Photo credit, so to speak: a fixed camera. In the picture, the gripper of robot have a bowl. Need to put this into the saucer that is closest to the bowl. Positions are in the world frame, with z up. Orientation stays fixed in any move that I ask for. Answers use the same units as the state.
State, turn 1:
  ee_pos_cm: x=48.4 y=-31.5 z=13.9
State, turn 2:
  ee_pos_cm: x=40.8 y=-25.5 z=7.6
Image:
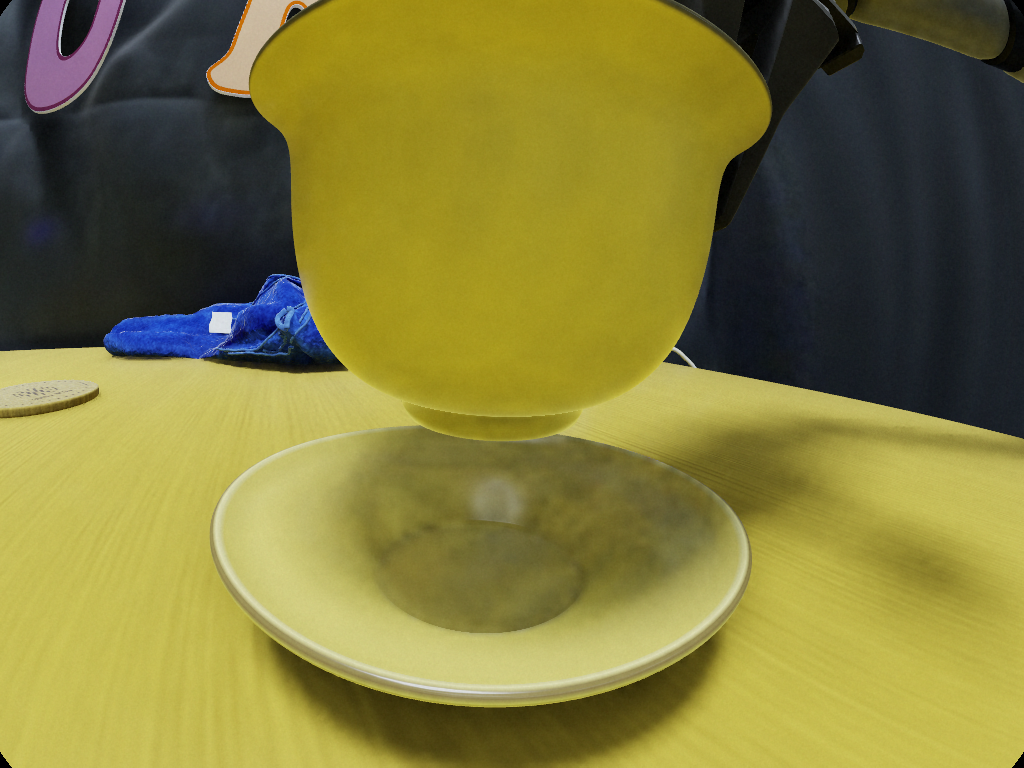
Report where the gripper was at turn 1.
x=48.4 y=-31.5 z=13.9
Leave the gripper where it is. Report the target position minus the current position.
x=0.0 y=0.0 z=0.0
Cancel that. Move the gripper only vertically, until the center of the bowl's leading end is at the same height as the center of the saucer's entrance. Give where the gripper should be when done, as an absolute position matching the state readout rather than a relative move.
x=40.8 y=-25.5 z=6.2
